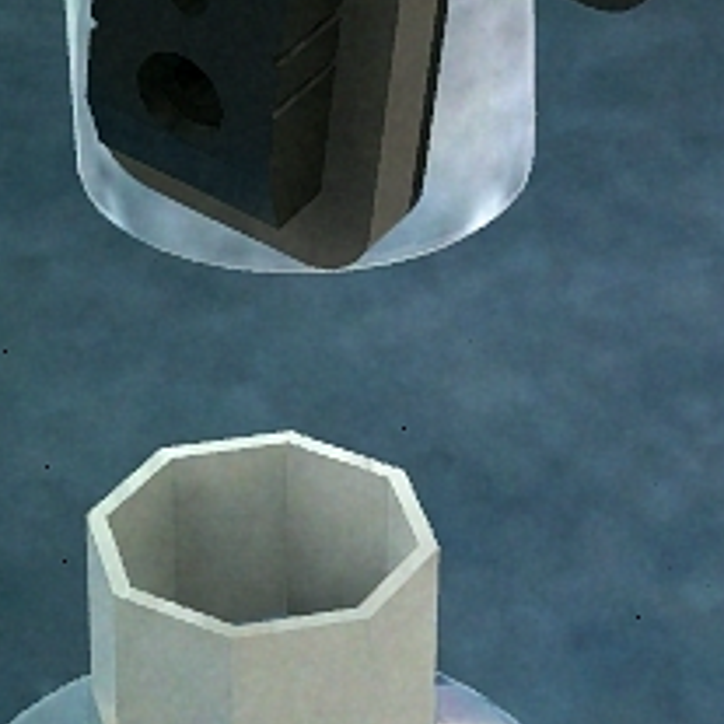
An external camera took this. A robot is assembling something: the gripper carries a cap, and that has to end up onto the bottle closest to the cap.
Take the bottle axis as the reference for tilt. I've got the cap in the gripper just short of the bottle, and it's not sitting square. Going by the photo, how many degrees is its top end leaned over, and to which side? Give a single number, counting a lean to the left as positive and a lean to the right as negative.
2.6°

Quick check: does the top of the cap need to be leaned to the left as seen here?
No.

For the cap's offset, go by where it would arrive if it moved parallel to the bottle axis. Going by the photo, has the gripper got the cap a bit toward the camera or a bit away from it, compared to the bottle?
A bit toward the camera, 2 mm.

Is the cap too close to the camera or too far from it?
Too close

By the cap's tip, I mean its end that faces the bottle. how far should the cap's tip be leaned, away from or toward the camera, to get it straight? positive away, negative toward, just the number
+3.6°

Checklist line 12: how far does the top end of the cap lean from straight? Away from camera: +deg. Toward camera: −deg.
3.6°
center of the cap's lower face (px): [308, 170]
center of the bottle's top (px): [264, 528]
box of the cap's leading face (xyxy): [80, 70, 532, 281]
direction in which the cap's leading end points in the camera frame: [-0.04, 0.85, 0.52]
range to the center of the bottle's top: 31.0 cm
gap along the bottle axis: 34 mm
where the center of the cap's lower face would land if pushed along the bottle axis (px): [303, 540]
